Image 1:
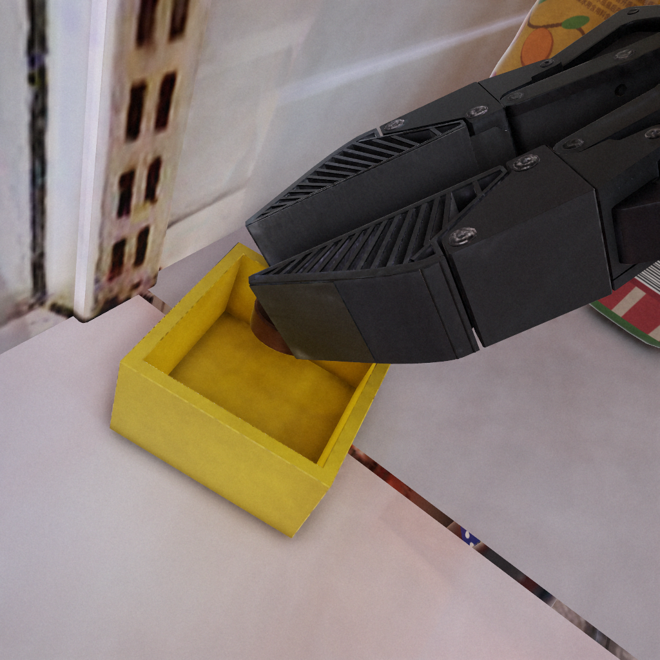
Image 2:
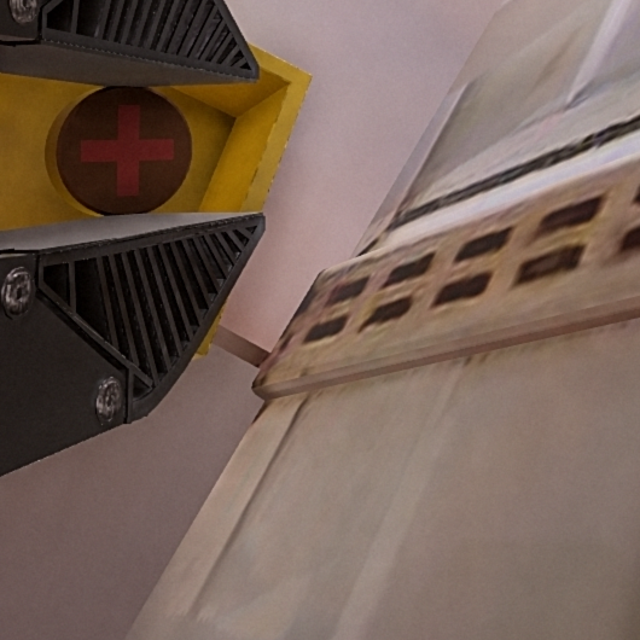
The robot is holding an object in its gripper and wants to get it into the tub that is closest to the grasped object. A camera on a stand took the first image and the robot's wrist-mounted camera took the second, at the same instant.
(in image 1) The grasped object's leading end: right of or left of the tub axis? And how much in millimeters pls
right, 1.0 mm
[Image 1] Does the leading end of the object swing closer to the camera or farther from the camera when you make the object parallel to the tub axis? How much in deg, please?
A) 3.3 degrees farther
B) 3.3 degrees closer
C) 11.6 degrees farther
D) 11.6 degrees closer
C
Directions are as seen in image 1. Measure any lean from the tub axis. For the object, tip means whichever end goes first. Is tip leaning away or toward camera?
toward
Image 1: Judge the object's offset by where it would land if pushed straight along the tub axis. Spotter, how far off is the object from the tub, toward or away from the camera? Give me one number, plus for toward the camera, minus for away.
-3.7 mm
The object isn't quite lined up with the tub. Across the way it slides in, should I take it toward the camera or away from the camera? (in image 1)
toward
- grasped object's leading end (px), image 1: [290, 331]
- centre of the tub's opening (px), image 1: [278, 348]
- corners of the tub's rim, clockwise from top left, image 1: [243, 253], [389, 339], [322, 467], [142, 359]
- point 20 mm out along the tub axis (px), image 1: [300, 300]
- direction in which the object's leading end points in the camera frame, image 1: [-0.29, 0.78, 0.55]
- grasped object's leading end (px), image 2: [113, 151]
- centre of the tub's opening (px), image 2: [116, 140]
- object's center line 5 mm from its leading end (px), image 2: [124, 150]
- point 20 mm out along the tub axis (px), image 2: [155, 109]
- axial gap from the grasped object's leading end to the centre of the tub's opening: 4.4 mm
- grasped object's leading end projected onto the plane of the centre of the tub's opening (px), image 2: [105, 157]
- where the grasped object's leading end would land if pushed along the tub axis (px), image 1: [285, 340]
